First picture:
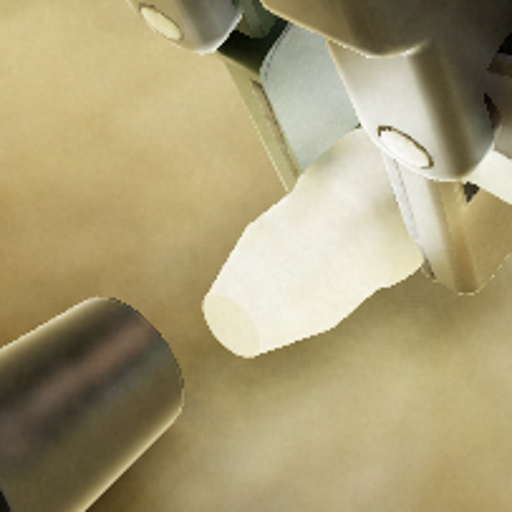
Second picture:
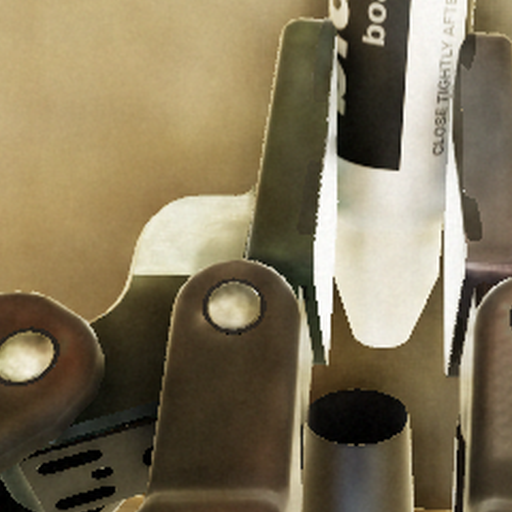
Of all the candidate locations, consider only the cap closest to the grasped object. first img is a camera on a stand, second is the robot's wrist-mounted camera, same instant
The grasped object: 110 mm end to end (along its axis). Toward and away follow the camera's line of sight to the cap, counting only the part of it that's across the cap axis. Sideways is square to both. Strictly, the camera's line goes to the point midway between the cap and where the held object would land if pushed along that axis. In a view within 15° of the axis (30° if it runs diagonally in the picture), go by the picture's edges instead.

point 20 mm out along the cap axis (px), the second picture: (360, 290)
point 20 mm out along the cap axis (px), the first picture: (252, 265)
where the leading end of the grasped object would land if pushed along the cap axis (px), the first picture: (150, 390)
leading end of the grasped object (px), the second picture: (381, 331)
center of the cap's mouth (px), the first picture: (127, 361)
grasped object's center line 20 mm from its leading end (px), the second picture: (389, 203)
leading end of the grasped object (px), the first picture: (231, 325)
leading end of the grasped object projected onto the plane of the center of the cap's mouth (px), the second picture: (378, 411)
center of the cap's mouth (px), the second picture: (356, 417)
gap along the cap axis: 12.8 mm
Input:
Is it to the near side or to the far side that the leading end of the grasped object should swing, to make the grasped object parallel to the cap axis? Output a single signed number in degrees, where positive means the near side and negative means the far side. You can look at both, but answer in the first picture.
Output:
4
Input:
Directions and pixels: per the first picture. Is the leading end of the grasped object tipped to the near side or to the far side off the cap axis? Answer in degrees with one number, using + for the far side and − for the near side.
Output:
4
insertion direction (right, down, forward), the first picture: [-0.68, 0.46, -0.57]
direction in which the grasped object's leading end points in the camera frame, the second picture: [-0.09, 0.91, 0.41]
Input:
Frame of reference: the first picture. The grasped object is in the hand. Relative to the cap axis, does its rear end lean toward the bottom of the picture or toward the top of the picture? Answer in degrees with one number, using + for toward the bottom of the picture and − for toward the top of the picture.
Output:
-1
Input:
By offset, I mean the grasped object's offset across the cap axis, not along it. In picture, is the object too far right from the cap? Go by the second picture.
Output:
Yes
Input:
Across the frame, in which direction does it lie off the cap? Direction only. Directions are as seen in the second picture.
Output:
right
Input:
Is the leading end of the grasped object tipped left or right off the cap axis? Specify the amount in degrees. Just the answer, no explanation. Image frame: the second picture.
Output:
1° left
